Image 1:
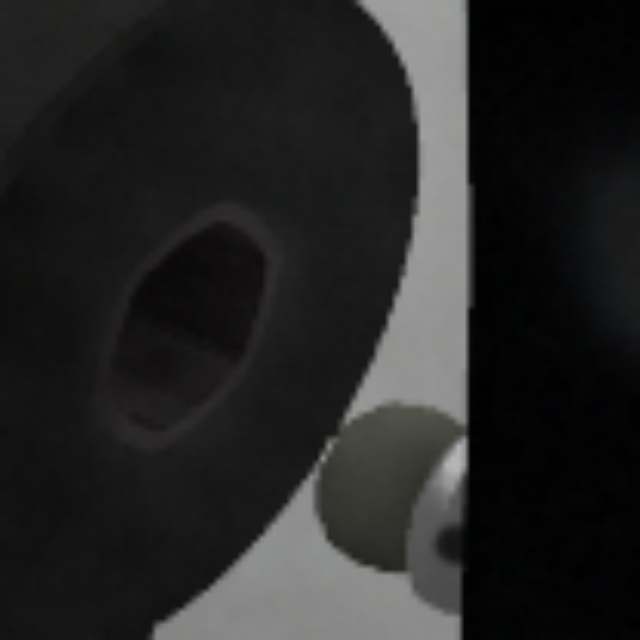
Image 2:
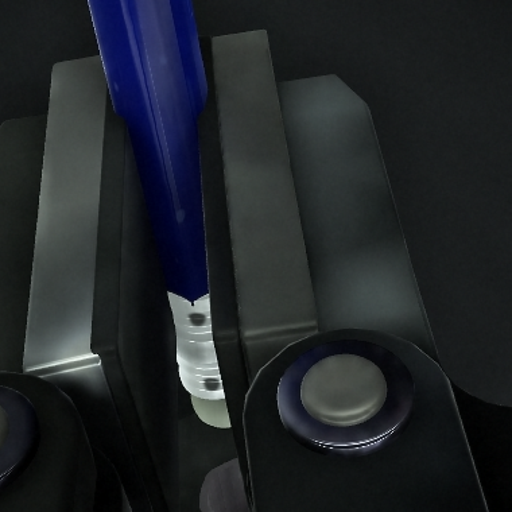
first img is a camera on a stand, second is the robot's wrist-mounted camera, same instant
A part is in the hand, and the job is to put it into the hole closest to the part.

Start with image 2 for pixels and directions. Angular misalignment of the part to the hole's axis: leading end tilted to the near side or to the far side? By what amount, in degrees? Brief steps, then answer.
Leading end at (228, 415)
30 mm back along its center line: (171, 148)
If it were straight, that would be at (170, 132)
The difference has a component of 14.5 px to the near side
At about 5.65 px/mm, that's 14.5 / 5.65 = 2.6 mm
Its rear end leans asin(2.6 / 30) = 5° that way, so its leading end points to the far side
So: Far side, 5°

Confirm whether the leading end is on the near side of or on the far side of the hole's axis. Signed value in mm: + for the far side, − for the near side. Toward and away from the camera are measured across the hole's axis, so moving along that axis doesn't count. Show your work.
Image 2: leading end at (228, 415), hole at (249, 489)
Image 1: leading end at (337, 464), hole at (190, 326)
Let g be the gap along the axis, d the offset away from image 2's camera, and s the offset to the right in image 2
s ≈ -0.5 mm
In image 2 it looks 7.0 mm out along the axis: 0.73 g + 0.68 d = 7.0
In image 1 it looks 2.3 mm across the axis (down is positive): 0.79 d + 0.61 s = 2.3
Solving: g = 6.5 mm, d = 3.3 mm
So: 3.3
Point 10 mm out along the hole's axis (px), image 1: (417, 430)
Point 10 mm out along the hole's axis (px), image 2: (232, 408)
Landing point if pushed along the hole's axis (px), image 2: (239, 467)
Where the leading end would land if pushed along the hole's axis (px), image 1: (192, 396)

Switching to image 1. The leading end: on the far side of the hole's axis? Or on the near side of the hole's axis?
Far side

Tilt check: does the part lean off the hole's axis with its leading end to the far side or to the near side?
Far side

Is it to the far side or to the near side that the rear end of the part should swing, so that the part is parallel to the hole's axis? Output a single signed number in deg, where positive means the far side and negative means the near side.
3
